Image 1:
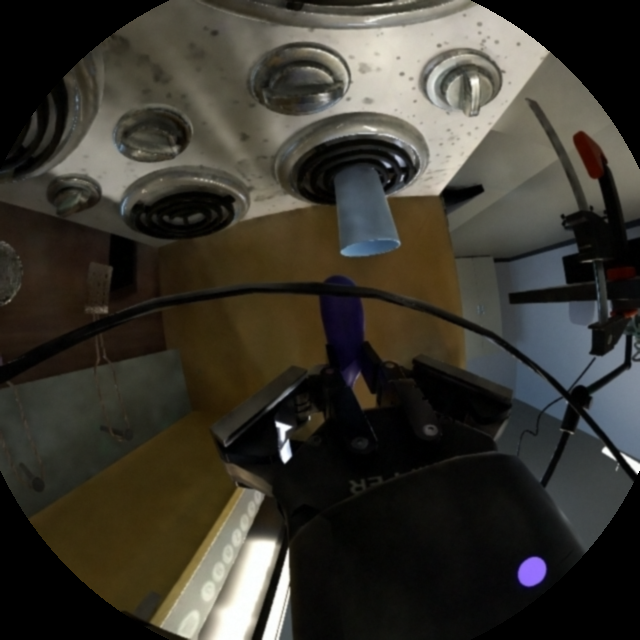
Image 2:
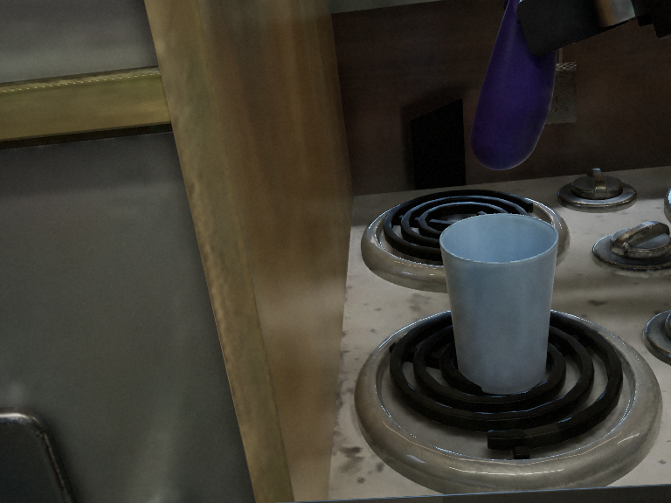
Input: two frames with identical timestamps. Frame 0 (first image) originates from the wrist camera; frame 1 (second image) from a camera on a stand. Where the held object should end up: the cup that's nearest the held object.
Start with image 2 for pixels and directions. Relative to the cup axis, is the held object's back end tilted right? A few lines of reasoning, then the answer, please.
Leading end at (494, 168)
50 mm back along its center line: (521, 53)
If it were straight, that would be at (490, 52)
The difference has a component of 30.9 px right
At about 2.51 px/mm, that's 30.9 / 2.51 = 12.3 mm
Its back end leans asin(12.3 / 50) = 14° that way, so its leading end points left
So: Yes
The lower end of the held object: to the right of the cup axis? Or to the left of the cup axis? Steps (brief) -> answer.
Leading end at (494, 168), cup at (498, 236)
Gap along the axis ≈ 19.0 mm
Pushed straight in, it lands at (495, 207)
Its miss has a component of 2.1 px left
Scale that way ≈ 2.37 px/mm
Offset = 2.1 / 2.37 = 0.9 mm
So: Left
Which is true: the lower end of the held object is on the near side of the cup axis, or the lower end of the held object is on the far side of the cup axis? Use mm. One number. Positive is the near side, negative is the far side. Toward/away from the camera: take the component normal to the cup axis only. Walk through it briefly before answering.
Image 2: leading end at (494, 168), cup at (498, 236)
Image 1: leading end at (335, 276), cup at (370, 248)
Let g be the gap along the axis, d the offset away from image 2's camera, and s the offset to the right in image 2
s ≈ -0.9 mm
In image 2 it looks 30.2 mm out along the axis: 0.91 g + 0.42 d = 30.2
In image 1 it looks -29.9 mm across the axis (right is positive): -0.96 d + 0.28 s = -29.9
Solving: g = 18.9 mm, d = 30.9 mm
So: -30.9
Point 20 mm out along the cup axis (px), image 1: (374, 273)
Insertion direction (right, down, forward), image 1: [-0.13, -0.99, -0.02]
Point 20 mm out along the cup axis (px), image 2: (496, 191)
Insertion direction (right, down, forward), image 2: [0.12, 0.90, 0.42]
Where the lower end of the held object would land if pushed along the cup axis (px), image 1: (332, 252)
